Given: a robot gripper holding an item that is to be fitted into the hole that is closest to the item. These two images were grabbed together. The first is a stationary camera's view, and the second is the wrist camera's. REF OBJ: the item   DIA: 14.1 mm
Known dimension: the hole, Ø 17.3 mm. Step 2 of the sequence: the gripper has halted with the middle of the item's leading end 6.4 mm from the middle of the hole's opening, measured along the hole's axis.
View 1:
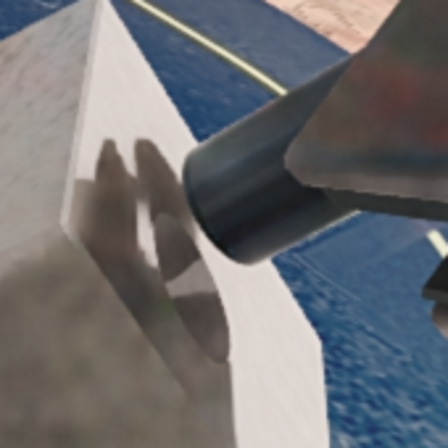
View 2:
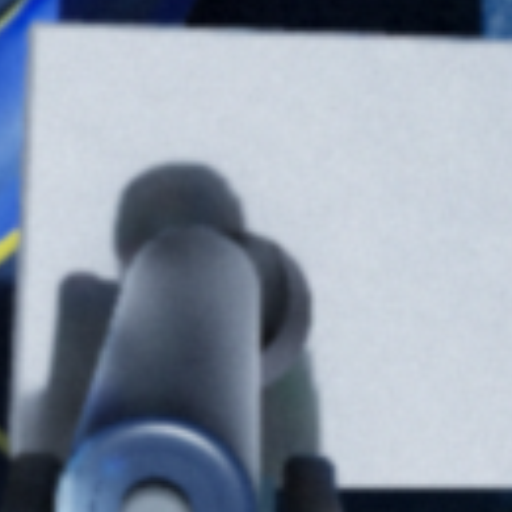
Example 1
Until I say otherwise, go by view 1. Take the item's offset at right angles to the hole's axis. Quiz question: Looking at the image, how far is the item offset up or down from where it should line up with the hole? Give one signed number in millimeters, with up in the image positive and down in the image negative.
+6.5 mm
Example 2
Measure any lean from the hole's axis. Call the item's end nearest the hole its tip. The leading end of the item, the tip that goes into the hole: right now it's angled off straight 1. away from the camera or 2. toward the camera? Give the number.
1
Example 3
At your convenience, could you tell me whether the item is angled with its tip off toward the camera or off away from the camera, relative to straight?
Away
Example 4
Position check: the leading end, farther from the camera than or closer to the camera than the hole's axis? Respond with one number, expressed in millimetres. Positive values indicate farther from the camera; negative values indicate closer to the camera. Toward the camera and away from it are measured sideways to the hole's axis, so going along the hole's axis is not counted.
-0.3
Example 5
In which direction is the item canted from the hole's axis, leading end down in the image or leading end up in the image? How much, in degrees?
4.6 degrees down
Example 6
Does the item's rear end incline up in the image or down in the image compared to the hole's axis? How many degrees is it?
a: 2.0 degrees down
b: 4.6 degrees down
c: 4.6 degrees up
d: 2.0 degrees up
c
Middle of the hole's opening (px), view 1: [192, 287]
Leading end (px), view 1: [221, 208]
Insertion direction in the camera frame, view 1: [-0.85, 0.39, 0.35]
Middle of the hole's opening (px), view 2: [235, 311]
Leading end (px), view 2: [192, 291]
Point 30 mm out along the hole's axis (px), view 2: [294, 370]
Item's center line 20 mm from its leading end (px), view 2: [181, 361]
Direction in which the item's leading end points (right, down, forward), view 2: [0.07, -0.05, 1.00]
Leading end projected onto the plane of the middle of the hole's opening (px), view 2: [184, 281]
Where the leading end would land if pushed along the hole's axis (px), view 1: [168, 231]
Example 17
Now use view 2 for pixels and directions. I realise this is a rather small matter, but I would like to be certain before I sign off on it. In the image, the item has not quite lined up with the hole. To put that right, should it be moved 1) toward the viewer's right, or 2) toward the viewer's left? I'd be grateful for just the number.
1
